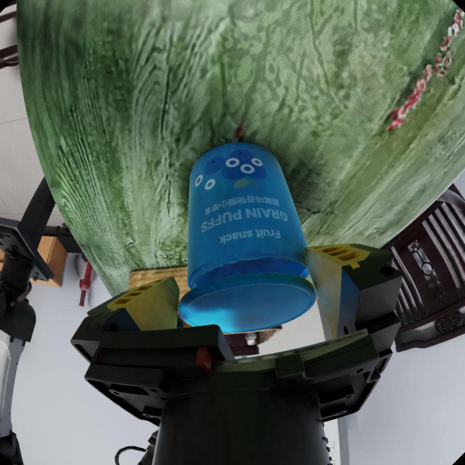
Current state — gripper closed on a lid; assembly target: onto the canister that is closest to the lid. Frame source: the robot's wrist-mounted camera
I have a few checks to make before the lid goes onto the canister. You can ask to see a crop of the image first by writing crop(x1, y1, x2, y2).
crop(110, 170, 340, 400)
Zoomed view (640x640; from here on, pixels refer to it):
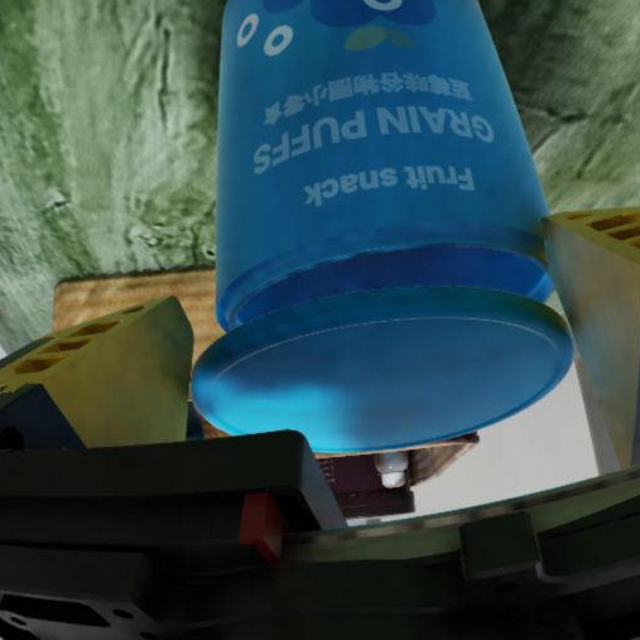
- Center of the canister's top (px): [394, 319]
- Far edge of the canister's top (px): [398, 362]
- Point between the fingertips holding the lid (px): [358, 280]
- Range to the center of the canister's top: 16.8 cm
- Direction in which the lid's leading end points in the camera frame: [-0.07, -0.75, 0.66]
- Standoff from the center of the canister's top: 16.8 mm
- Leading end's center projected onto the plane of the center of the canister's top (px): [376, 324]
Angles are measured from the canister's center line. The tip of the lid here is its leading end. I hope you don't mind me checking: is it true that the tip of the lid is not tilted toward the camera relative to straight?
Yes
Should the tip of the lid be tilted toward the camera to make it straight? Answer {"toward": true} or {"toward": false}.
{"toward": true}
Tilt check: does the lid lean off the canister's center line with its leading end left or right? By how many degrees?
0°
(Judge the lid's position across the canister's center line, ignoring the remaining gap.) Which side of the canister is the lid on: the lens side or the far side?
the far side
